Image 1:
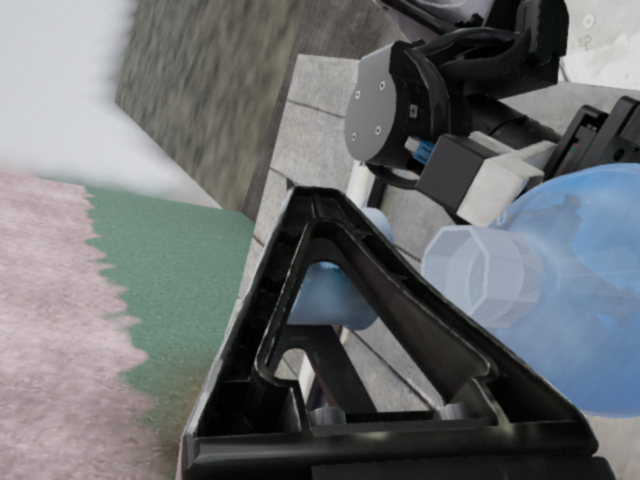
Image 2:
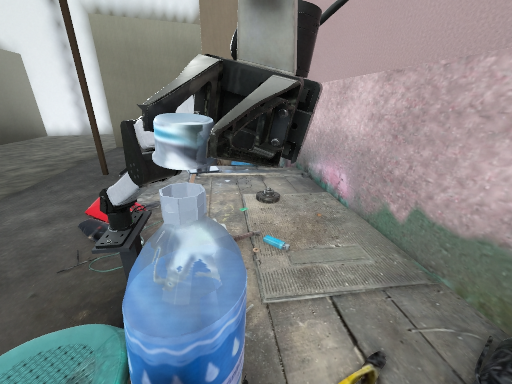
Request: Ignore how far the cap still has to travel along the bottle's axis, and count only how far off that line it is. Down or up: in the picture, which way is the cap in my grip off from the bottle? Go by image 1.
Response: down
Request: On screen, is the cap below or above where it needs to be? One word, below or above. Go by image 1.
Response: below
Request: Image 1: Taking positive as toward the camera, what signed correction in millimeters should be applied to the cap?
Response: +9 mm
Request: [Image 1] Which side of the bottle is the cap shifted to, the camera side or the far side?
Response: The far side, 9 mm.
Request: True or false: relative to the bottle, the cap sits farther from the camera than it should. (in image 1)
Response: True
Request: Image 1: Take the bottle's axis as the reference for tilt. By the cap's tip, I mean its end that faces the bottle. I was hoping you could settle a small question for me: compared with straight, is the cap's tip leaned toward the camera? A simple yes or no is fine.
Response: Yes
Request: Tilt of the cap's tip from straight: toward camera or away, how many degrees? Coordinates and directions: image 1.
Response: Toward, 8°
